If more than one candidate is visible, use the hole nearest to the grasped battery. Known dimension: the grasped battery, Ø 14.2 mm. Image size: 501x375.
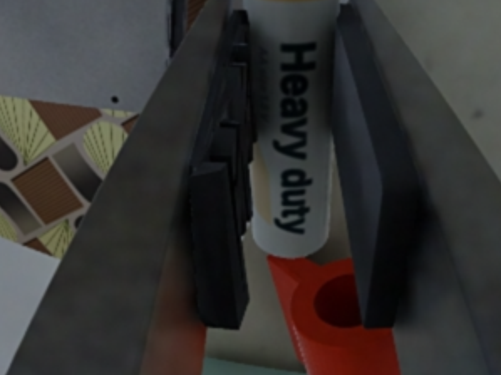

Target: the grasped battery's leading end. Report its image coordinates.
[290, 235]
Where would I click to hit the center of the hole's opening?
[349, 299]
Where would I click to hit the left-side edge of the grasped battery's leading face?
[252, 237]
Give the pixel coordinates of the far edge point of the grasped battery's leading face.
[286, 211]
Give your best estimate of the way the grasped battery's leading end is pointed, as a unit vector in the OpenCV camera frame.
[-0.01, 0.91, 0.42]
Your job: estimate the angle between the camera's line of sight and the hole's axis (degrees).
41°
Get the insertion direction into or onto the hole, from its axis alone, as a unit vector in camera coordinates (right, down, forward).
[0.17, 0.90, 0.40]
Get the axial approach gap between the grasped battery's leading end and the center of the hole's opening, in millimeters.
22.5 mm
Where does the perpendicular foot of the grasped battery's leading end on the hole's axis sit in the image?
[336, 223]
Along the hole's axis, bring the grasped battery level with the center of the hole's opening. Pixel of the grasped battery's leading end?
[309, 310]
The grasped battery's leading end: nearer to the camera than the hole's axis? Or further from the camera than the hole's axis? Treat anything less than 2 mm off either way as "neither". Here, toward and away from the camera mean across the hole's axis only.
neither
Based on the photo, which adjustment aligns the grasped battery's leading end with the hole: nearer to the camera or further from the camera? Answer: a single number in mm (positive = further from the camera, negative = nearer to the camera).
0.6
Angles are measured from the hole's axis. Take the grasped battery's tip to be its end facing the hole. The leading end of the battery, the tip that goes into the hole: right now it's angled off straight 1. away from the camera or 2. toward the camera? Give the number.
1
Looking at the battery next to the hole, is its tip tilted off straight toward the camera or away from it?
Its tip is tilted off away from the camera.
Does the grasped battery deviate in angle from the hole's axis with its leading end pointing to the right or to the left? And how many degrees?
left, 10°
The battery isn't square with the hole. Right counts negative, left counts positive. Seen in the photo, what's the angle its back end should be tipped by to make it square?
10°
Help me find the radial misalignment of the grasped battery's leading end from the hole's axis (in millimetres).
8.9 mm
